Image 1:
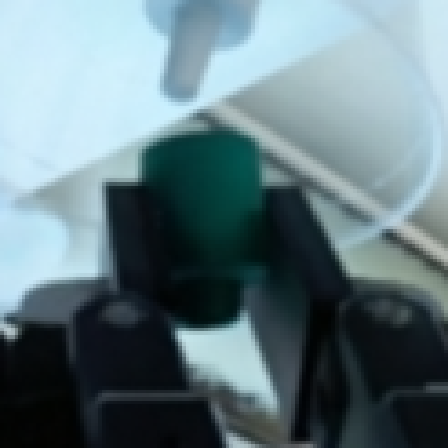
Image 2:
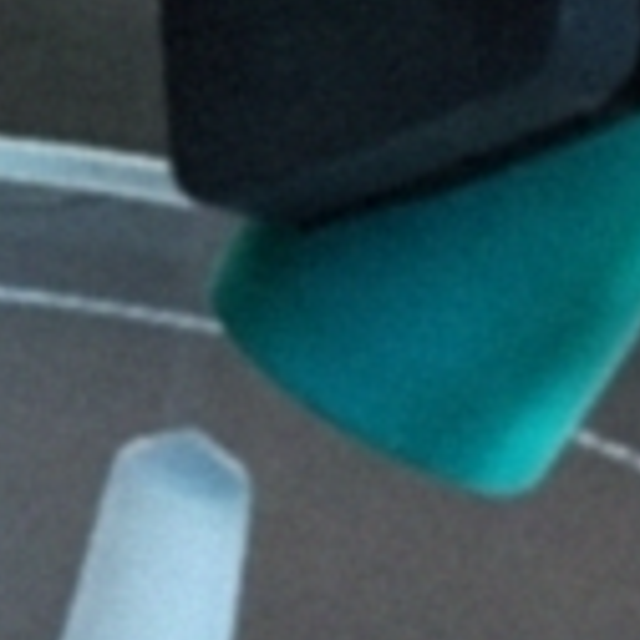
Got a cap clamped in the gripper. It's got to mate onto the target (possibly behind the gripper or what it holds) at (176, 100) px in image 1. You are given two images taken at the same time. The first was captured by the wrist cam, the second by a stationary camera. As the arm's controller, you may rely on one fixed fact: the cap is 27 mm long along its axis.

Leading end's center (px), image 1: (199, 148)
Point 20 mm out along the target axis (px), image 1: (143, 216)
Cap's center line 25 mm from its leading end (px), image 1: (205, 310)
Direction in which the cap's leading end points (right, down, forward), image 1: [0.00, -0.94, 0.34]
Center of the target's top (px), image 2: (189, 440)
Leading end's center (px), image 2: (364, 385)
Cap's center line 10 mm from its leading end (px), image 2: (481, 193)
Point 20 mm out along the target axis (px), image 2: (279, 12)
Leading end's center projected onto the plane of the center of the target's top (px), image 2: (344, 476)
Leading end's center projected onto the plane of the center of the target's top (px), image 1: (205, 124)
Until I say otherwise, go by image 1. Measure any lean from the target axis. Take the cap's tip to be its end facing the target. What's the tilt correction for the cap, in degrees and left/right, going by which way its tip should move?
16° right
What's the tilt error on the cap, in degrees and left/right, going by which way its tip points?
16° left
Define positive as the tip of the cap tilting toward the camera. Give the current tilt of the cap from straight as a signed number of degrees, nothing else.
9
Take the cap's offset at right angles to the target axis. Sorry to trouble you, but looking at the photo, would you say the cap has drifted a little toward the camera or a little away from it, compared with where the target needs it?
away
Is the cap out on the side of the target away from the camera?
Yes
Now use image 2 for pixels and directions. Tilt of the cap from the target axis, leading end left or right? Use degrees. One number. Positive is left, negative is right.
18
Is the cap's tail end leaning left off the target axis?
No
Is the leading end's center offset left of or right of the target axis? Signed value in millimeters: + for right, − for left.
6.9
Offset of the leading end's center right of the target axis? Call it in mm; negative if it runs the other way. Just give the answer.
6.9
